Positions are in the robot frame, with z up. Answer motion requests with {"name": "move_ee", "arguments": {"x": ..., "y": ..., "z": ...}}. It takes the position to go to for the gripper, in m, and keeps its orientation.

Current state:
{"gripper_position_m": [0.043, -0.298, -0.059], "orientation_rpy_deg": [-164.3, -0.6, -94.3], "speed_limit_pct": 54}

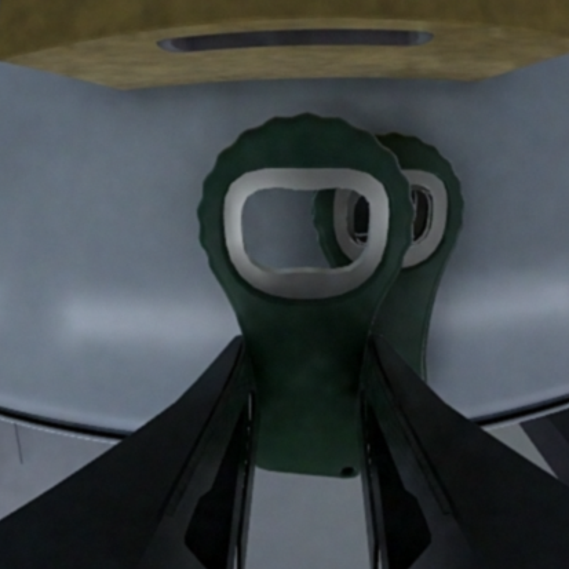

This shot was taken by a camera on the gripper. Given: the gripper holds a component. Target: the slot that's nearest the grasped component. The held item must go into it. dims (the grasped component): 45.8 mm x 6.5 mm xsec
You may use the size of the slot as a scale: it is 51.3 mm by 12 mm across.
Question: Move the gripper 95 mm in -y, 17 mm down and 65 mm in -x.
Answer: {"name": "move_ee", "arguments": {"x": -0.022, "y": -0.393, "z": -0.076}}
